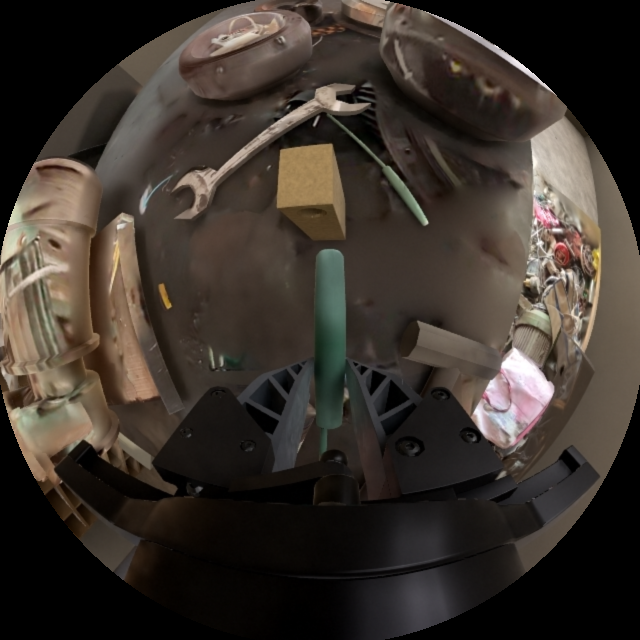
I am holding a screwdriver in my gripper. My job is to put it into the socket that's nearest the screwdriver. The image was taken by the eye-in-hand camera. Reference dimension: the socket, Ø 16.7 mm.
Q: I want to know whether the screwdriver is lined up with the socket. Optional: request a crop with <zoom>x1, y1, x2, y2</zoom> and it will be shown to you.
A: <zoom>220, 150, 400, 330</zoom>
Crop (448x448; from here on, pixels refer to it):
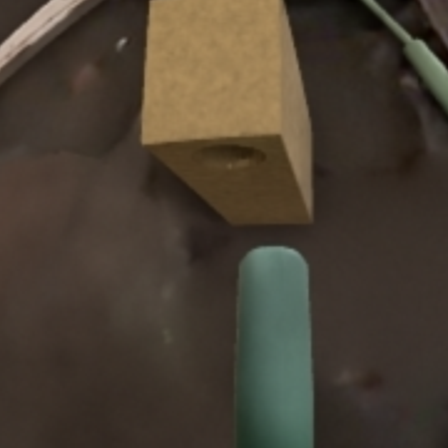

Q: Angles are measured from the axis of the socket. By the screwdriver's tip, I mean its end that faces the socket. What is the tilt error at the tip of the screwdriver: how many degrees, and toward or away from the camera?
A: 8° away from the camera

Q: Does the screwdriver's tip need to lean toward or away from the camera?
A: It needs to lean toward the camera.

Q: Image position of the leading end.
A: (273, 249)

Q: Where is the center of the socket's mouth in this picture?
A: (228, 157)

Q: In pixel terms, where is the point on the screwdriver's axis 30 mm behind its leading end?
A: (273, 393)

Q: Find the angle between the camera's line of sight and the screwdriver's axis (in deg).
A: 73°

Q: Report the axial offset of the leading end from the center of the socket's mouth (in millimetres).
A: 22 mm

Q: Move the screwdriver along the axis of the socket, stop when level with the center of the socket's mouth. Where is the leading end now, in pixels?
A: (273, 150)

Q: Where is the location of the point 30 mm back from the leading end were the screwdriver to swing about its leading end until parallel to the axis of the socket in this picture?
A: (271, 393)
